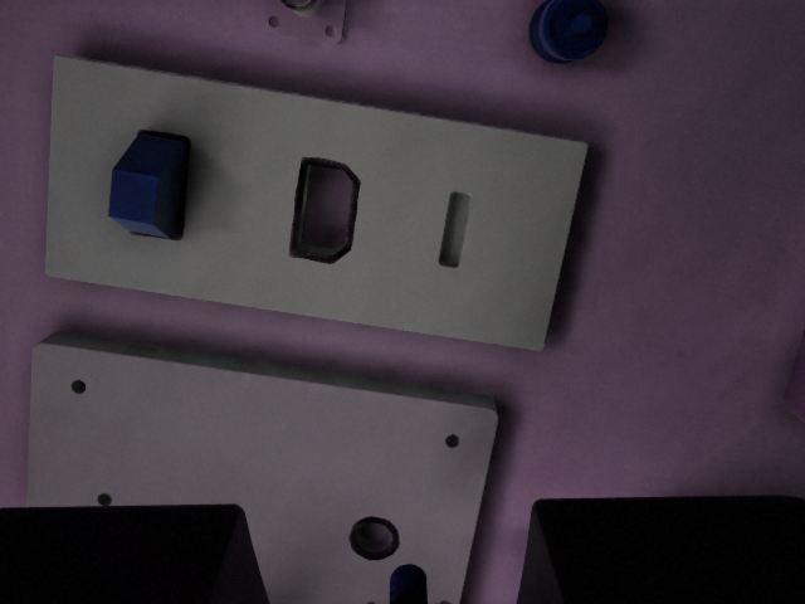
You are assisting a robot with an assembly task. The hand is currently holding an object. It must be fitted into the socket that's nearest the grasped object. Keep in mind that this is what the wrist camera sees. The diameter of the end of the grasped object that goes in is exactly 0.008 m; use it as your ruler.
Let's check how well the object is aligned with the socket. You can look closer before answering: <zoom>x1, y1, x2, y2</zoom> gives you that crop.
<zoom>330, 434, 500, 604</zoom>
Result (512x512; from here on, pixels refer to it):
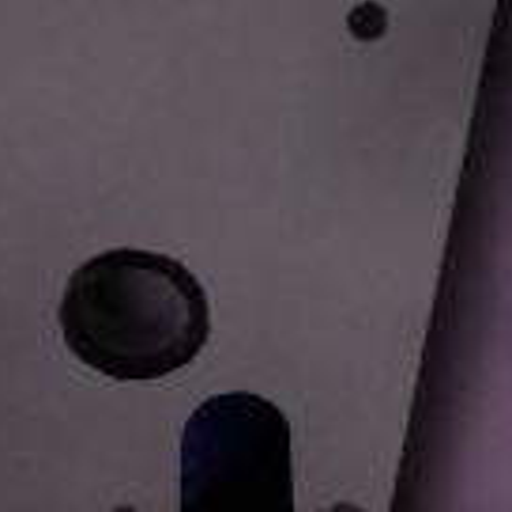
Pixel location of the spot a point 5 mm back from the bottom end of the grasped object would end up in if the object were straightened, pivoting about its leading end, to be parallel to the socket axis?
[237, 479]
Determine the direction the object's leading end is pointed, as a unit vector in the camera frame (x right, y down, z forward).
[0.01, -0.27, 0.96]
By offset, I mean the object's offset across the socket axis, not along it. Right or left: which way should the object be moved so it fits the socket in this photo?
left
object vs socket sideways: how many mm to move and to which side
8 mm, left
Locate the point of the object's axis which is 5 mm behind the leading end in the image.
[236, 478]
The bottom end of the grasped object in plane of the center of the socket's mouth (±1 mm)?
No
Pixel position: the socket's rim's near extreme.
[134, 267]
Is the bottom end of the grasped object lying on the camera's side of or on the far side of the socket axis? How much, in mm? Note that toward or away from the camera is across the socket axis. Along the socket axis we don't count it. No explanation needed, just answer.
Camera's side, 6 mm
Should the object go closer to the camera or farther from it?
Farther
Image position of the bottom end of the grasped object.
[236, 435]
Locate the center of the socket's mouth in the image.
[134, 315]
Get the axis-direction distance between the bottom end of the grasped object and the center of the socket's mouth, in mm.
24 mm
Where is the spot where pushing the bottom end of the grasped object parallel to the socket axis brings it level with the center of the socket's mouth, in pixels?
[231, 256]
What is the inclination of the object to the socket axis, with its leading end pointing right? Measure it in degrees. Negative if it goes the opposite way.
1
